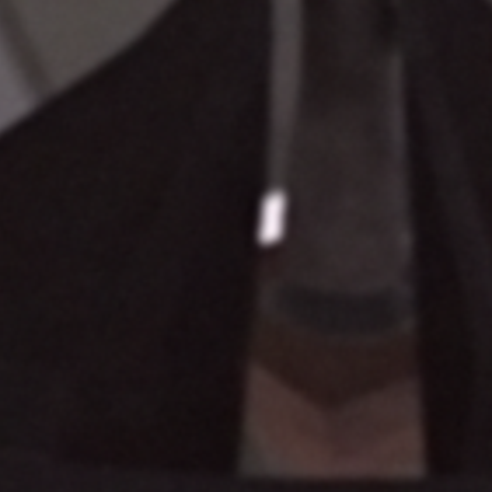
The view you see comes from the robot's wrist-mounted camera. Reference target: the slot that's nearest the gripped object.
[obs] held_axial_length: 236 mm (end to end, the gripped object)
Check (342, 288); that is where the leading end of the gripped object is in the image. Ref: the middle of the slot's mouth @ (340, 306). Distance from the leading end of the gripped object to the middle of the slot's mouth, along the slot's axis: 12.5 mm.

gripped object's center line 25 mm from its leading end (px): (338, 190)
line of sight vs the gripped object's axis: 30.5 degrees
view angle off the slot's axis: 24.7 degrees
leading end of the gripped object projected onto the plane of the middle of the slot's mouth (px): (345, 322)
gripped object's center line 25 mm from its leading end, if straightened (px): (335, 204)
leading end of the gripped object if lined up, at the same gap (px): (337, 270)
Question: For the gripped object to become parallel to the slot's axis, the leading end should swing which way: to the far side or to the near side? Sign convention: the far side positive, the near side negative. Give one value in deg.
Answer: 4.9
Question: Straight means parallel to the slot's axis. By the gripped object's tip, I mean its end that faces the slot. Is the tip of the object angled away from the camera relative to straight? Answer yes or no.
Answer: no
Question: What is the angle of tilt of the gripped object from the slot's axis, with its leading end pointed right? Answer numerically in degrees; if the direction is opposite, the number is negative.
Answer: -1.5
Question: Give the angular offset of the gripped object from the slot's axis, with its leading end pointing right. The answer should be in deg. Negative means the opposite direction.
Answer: -1.5
